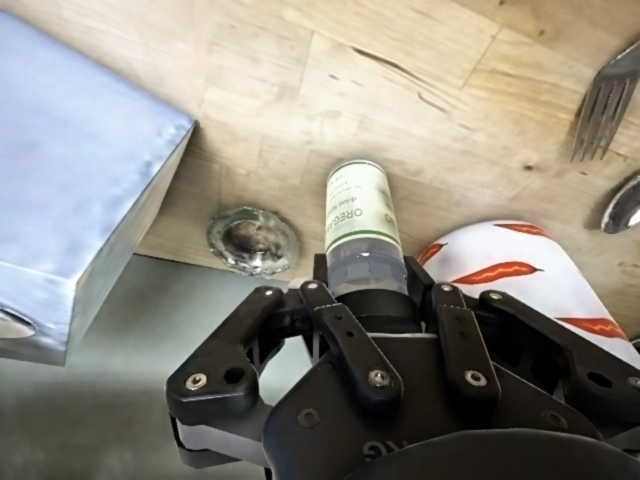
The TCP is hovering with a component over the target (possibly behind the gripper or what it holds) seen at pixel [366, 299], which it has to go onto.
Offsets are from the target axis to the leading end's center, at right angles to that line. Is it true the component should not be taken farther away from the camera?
Yes
